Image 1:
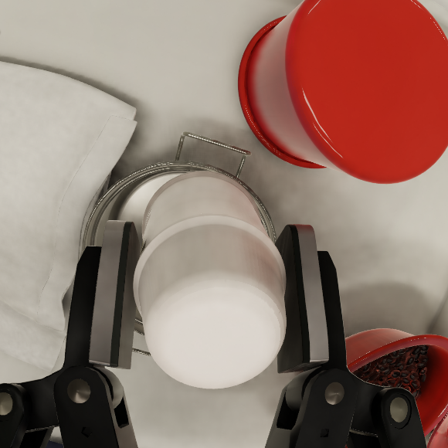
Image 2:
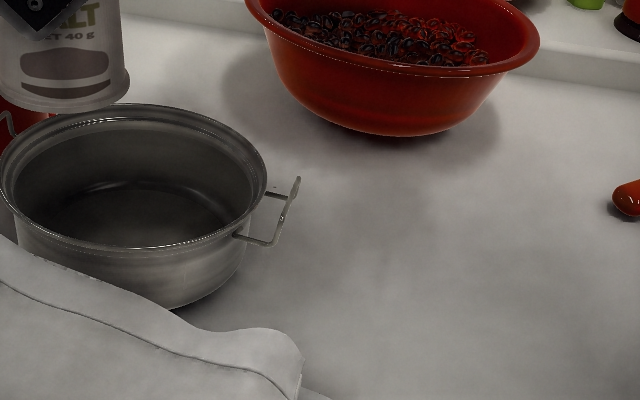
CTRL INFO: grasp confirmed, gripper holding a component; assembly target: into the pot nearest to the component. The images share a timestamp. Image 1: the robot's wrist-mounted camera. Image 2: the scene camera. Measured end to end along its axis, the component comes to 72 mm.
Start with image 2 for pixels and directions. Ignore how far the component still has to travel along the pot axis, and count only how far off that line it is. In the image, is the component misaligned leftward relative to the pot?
Yes

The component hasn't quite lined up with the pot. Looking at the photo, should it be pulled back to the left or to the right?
It should be pulled back to the right.

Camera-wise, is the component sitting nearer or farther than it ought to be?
farther

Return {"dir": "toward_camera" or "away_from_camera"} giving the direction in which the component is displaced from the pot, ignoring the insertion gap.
{"dir": "away_from_camera"}
